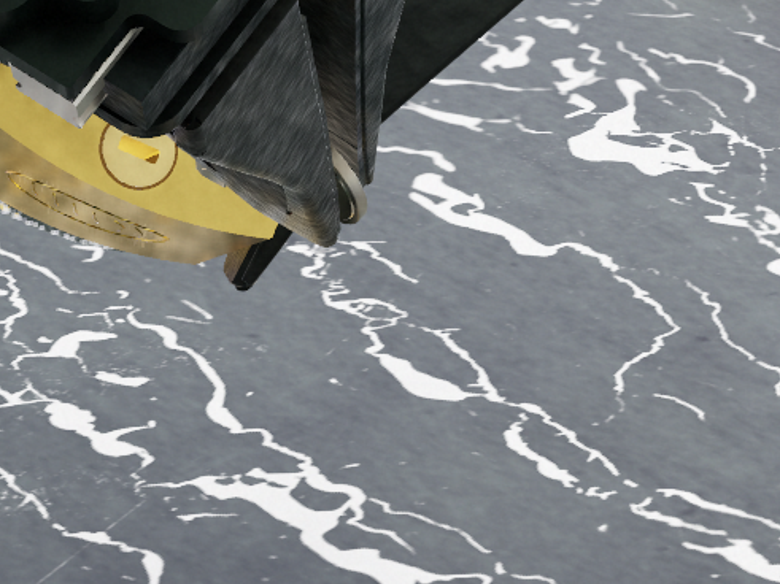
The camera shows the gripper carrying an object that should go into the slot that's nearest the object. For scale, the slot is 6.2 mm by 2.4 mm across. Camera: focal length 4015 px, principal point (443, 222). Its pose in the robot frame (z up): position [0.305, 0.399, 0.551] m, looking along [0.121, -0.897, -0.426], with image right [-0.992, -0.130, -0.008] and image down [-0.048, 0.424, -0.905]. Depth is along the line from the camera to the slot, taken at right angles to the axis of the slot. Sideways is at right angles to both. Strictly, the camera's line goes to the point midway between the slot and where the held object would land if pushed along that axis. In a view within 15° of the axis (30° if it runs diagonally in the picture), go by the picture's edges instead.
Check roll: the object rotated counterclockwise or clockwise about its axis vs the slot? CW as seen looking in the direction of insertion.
clockwise
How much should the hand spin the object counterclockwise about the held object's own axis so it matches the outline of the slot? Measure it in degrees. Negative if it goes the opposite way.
+23
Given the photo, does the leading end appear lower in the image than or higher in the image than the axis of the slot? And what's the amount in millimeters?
lower, 5.8 mm
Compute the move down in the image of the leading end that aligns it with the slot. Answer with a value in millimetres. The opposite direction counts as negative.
-5.8
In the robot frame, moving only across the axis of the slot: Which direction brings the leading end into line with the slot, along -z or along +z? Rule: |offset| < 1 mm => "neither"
+z
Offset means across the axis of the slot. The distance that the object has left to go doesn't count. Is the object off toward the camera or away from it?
toward
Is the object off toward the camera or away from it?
toward
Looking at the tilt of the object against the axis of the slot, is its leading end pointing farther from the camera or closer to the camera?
closer
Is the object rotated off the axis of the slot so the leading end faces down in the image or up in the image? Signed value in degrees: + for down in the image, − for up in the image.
-8
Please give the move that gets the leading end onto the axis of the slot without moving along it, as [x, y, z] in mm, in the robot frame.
[0.4, -3.3, 5.4]
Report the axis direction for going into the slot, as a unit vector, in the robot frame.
[0.45, -0.75, -0.49]
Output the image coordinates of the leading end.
(202, 167)
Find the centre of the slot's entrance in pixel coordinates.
(139, 149)
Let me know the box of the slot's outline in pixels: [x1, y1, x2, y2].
[116, 133, 161, 165]
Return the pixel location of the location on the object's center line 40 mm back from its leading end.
(332, 162)
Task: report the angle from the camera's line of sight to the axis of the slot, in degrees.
18°
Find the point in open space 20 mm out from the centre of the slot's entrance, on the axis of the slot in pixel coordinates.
(178, 132)
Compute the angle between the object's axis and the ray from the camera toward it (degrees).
25°
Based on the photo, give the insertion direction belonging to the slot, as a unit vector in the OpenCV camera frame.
[-0.35, 0.10, 0.93]
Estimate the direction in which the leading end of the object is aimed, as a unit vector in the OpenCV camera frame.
[-0.48, 0.00, 0.88]
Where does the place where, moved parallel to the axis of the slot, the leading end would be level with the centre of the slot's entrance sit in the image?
(138, 192)
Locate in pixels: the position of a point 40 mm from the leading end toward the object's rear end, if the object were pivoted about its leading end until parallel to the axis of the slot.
(292, 130)
